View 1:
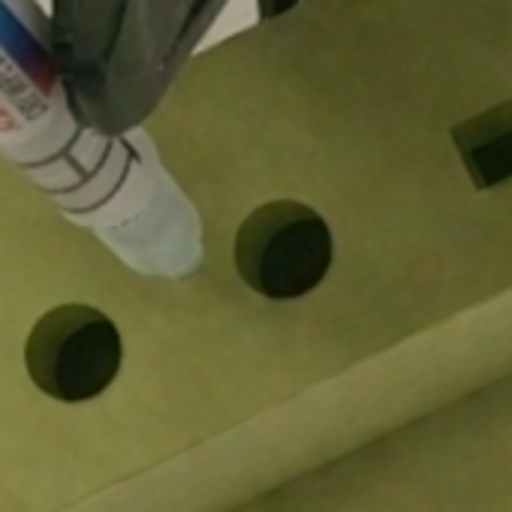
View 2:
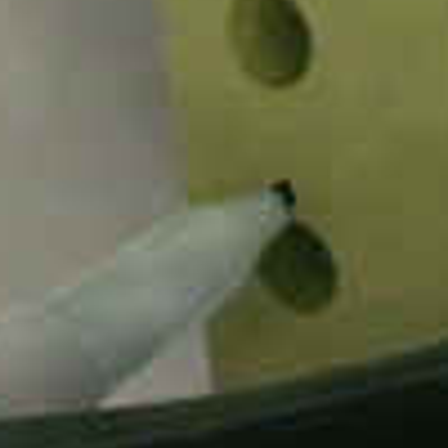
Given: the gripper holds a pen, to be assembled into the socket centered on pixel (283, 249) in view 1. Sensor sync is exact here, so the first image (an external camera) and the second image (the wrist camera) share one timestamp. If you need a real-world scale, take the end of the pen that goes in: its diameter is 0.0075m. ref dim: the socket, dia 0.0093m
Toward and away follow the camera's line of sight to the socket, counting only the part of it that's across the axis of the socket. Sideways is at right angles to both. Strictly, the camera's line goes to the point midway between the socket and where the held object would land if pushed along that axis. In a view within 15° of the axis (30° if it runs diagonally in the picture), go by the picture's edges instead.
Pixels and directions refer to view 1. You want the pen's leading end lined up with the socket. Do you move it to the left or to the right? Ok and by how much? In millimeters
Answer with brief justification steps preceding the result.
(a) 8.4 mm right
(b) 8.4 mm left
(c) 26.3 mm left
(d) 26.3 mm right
Leading end at [188, 266], socket at [283, 249]
Gap along the axis ≈ 2.0 mm
Pushed straight in, it lands at [193, 269]
Its miss has a component of 89.5 px to the left
Scale that way ≈ 10.69 px/mm
Offset = 89.5 / 10.69 = 8.4 mm
Answer: a

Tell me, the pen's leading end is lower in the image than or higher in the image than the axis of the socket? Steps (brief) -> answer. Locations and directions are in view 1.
Leading end at [188, 266], socket at [283, 249]
Gap along the axis ≈ 2.0 mm
Pushed straight in, it lands at [193, 269]
Its miss has a component of 17.8 px toward the bottom of the picture
Scale that way ≈ 10.8 px/mm
Offset = 17.8 / 10.8 = 1.6 mm
Answer: lower

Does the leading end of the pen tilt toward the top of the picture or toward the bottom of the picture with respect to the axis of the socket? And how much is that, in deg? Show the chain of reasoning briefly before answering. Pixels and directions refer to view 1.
Leading end at [188, 266]
50 mm back along its center line: [56, 121]
If it were straight, that would be at [58, 178]
The difference has a component of 56.9 px toward the top of the picture
At about 11.86 px/mm, that's 56.9 / 11.86 = 4.8 mm
Its tail end leans asin(4.8 / 50) = 6° that way, so its leading end points toward the bottom of the picture
Answer: down, 6°
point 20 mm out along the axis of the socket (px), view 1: [237, 215]
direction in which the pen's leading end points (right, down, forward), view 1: [0.21, 0.24, 0.95]
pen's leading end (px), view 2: [290, 192]
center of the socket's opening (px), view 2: [295, 266]
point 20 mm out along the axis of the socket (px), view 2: [150, 357]
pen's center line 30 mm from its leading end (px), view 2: [76, 347]
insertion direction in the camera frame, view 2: [0.60, -0.33, 0.73]
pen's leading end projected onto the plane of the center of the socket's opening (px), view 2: [303, 184]

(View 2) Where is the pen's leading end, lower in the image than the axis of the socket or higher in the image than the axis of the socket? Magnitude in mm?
higher, 6.0 mm

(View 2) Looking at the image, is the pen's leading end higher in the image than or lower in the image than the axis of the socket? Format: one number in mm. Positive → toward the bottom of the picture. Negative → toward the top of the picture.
-6.0
